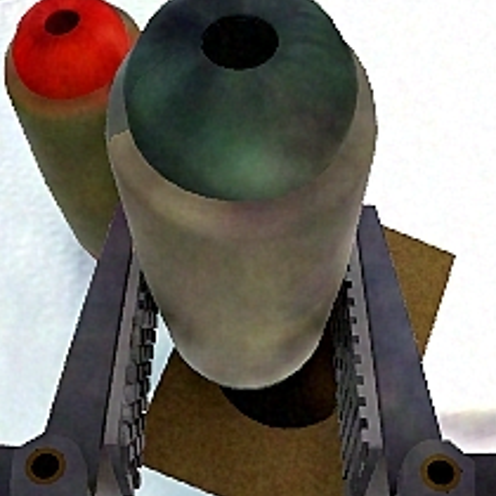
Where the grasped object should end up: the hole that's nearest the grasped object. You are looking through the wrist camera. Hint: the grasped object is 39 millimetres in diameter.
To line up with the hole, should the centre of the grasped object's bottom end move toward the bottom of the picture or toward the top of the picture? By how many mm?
7.4 mm down
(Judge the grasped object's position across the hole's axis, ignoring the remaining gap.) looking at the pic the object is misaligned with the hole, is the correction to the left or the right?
to the right
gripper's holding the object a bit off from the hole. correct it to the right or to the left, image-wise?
to the right
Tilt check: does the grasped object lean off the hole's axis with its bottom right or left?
right
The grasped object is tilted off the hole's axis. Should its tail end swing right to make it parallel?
yes
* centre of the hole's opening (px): x=288, y=351
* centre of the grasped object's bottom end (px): x=246, y=317
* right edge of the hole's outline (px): x=365, y=352
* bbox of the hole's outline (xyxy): [211, 278, 364, 428]
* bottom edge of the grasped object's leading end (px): x=246, y=390
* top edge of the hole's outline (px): x=288, y=277
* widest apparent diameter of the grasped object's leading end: 145 px
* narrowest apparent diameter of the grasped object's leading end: 140 px
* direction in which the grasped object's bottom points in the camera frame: [-0.02, 0.24, 0.97]
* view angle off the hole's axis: 13 degrees
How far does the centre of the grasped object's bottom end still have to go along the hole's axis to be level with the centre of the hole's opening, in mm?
Unclear when looking along the axis: about 0 to 18 mm. A side view would help.
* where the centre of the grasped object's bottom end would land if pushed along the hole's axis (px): x=246, y=324
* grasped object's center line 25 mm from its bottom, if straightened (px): x=248, y=289
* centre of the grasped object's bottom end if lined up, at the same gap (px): x=290, y=346
